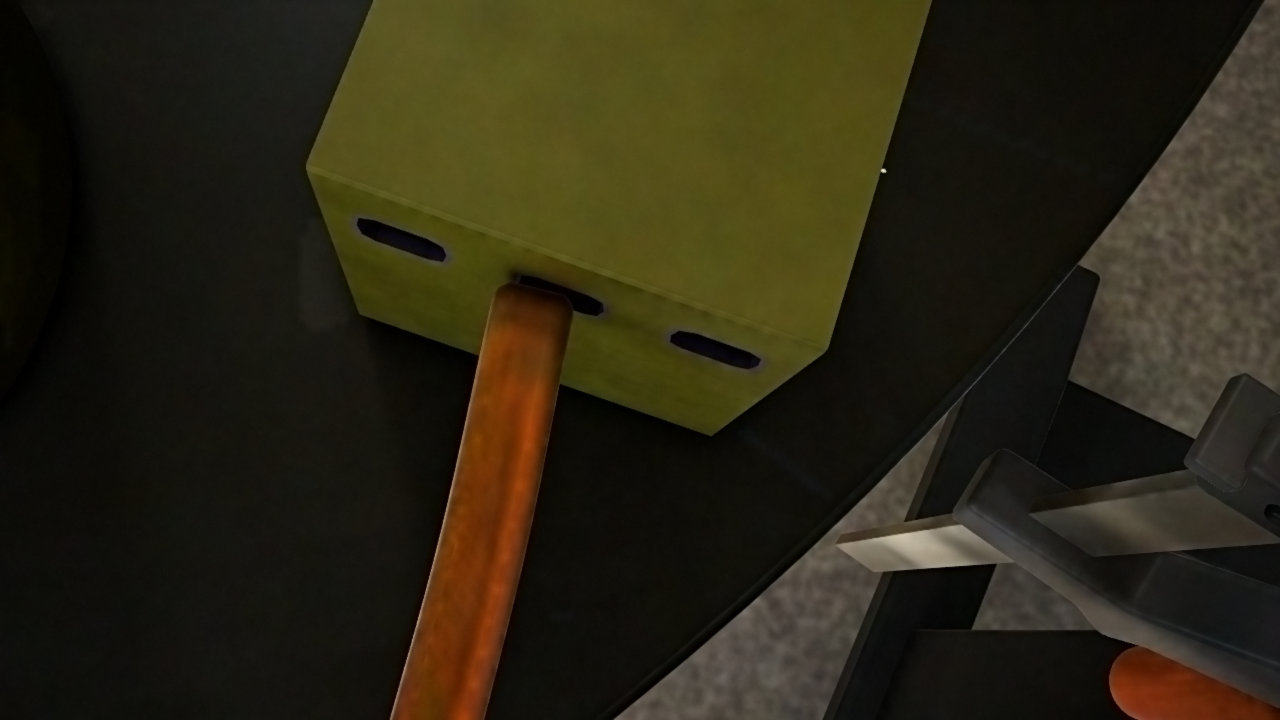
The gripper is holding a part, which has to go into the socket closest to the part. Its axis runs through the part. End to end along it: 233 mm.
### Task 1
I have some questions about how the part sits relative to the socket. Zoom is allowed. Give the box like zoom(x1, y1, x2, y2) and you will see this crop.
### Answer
zoom(260, 180, 750, 670)
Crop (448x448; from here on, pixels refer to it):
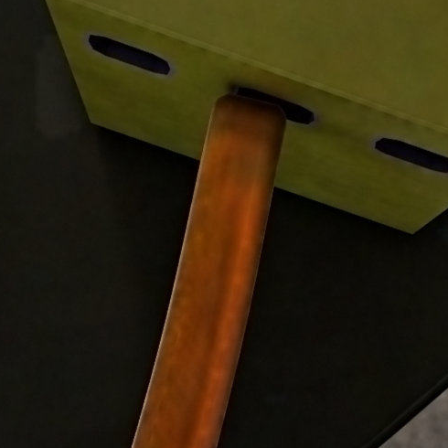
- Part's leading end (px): (252, 102)
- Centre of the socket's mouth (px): (273, 105)
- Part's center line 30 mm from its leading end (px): (198, 334)
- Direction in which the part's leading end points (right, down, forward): [0.19, -0.95, 0.26]
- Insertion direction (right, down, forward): [0.31, -0.92, 0.22]
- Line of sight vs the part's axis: 73 degrees

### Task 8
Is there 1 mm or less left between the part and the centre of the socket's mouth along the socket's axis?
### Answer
Yes
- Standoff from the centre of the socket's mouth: 0.9 mm
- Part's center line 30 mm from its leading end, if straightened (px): (171, 328)
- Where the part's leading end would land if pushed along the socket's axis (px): (254, 95)

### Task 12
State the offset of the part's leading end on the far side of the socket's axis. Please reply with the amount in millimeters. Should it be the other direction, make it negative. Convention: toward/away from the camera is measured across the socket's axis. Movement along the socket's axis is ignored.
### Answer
-1.6

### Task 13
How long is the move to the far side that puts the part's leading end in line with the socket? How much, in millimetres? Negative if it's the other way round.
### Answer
+1.6

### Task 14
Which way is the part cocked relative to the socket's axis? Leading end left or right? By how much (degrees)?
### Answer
Left, 6 degrees

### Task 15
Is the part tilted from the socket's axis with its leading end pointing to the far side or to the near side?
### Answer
Far side
